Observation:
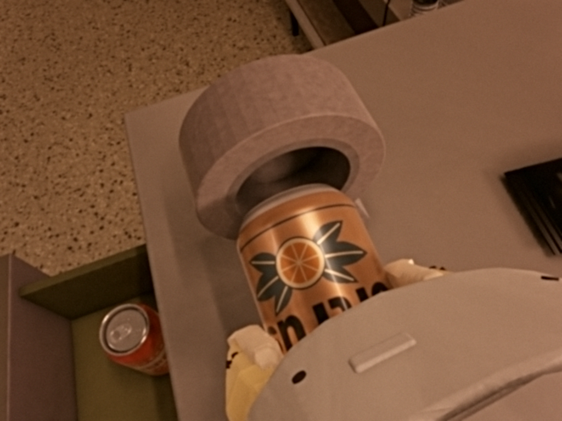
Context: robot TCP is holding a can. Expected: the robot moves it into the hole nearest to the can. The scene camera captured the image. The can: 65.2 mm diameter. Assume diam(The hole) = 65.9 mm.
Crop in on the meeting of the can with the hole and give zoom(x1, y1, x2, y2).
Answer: zoom(170, 70, 470, 370)
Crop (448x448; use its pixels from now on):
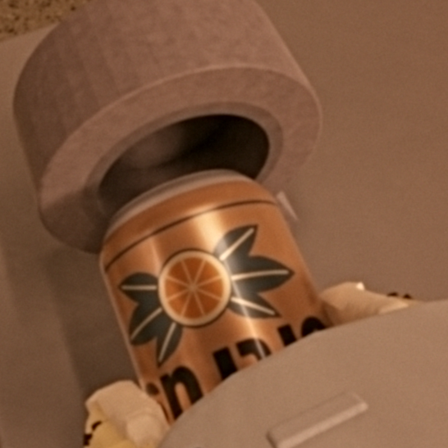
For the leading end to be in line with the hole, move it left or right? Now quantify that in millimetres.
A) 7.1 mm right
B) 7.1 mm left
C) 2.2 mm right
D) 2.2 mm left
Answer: A
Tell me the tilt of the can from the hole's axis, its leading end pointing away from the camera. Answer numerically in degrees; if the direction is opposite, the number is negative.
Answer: -10
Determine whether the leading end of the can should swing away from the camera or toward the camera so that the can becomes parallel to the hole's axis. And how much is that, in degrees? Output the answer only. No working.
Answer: Away, 10 deg
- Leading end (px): (176, 207)
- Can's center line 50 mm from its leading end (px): (230, 339)
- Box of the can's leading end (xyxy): [105, 168, 245, 241]
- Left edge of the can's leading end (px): (107, 235)
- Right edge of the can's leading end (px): (245, 178)
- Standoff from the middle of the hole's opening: 9.3 mm
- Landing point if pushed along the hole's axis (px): (168, 186)
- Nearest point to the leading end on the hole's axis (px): (194, 197)
